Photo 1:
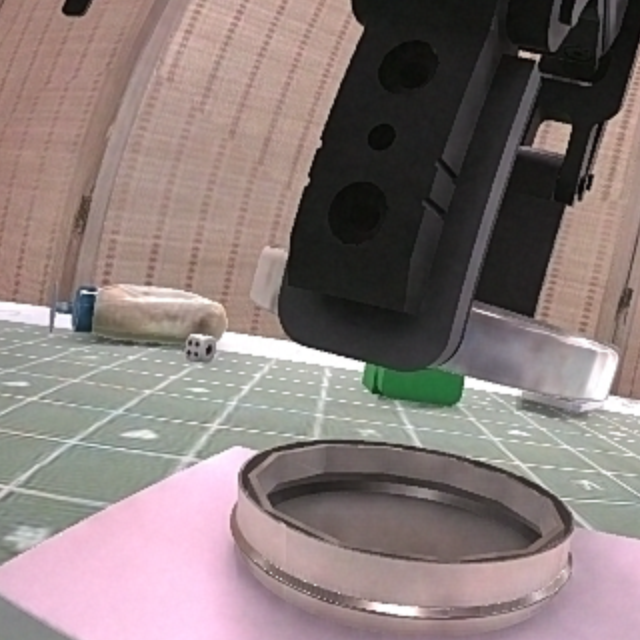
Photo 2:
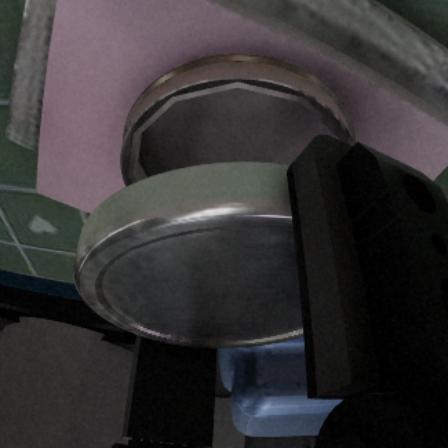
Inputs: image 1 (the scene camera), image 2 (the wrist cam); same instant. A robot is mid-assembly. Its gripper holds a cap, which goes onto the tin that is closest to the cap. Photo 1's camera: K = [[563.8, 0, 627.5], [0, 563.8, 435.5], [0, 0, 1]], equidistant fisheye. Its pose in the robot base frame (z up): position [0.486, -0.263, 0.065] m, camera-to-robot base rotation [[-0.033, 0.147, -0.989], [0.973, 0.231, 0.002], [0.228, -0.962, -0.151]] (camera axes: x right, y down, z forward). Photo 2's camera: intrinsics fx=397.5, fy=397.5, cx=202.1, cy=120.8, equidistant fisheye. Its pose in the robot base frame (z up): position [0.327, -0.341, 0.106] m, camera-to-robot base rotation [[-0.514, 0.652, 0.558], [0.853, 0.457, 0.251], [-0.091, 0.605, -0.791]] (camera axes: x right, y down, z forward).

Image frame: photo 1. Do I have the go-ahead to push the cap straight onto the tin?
No. Swing the cap's rear end 5° left, pivoting on its leading end. Then slide it straight on.
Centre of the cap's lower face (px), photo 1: (430, 341)
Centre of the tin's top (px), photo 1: (408, 486)
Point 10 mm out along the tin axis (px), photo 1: (415, 435)
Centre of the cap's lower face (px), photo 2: (233, 266)
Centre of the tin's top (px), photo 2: (238, 180)
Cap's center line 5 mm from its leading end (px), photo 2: (233, 286)
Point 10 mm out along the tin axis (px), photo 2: (236, 209)
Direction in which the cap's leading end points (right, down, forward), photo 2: [0.01, -0.64, 0.77]
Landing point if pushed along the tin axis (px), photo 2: (237, 179)
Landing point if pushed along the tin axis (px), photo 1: (406, 485)
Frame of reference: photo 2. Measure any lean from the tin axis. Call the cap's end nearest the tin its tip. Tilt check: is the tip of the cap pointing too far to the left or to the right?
left
